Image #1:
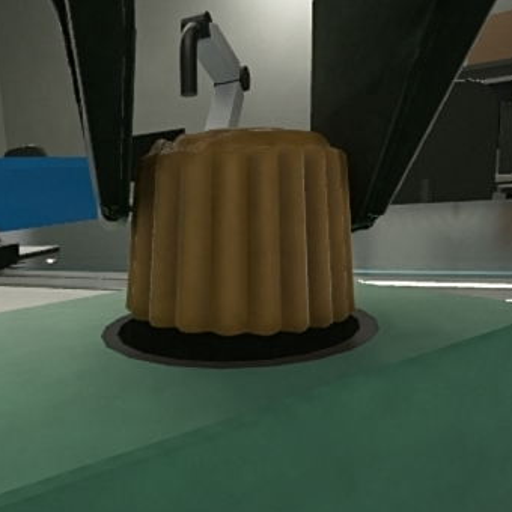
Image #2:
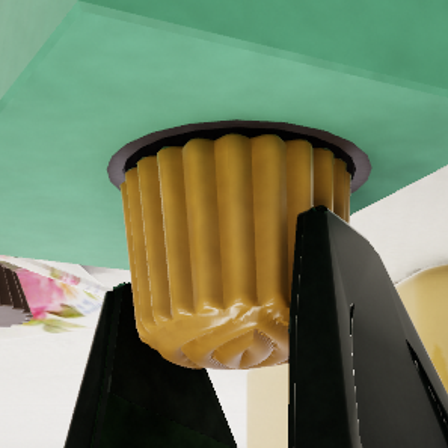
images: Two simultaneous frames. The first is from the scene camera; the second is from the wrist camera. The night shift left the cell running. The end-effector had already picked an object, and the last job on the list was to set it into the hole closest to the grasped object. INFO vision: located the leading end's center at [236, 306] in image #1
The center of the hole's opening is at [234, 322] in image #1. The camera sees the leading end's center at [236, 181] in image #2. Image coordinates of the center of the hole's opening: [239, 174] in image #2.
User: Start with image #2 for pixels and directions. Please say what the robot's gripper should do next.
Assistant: Swing the object's back end 2.3° left, pivoting on its leading end. Shift the object 2 mm away from the camera. Then guide it straight in.
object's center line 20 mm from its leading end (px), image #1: [238, 149]
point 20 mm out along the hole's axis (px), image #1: [227, 163]
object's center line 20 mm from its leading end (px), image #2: [243, 340]
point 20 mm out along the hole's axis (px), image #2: [240, 331]
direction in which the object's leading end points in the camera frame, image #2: [-0.07, -0.93, 0.37]
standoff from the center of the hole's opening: 2 mm
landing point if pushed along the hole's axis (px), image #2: [236, 168]
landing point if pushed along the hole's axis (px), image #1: [237, 318]
